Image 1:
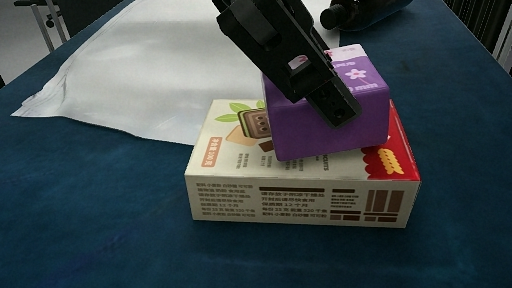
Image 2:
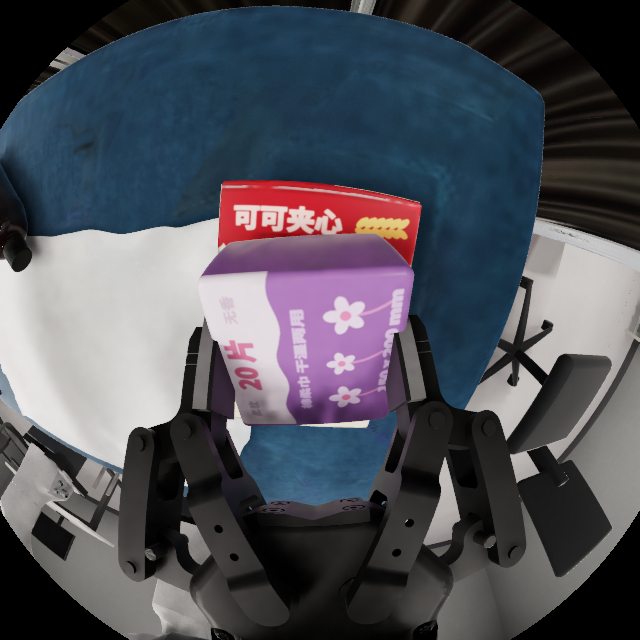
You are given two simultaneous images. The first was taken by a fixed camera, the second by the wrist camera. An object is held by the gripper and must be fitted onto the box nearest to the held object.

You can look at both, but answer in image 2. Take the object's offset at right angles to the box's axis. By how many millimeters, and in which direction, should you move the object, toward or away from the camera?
15.5 mm away from the camera
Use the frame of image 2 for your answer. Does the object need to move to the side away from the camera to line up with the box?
Yes
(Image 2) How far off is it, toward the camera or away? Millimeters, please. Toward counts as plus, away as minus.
+15.5 mm
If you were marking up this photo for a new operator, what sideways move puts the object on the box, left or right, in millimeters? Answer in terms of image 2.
Right, 1.6 mm
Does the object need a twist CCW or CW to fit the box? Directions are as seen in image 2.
It needs a 9° twist CW.
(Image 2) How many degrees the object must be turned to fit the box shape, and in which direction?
9° clockwise
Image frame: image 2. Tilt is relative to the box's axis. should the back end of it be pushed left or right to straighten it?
left
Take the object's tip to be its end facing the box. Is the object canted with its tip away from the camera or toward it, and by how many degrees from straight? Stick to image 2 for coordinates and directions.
Tip toward the camera, 7°
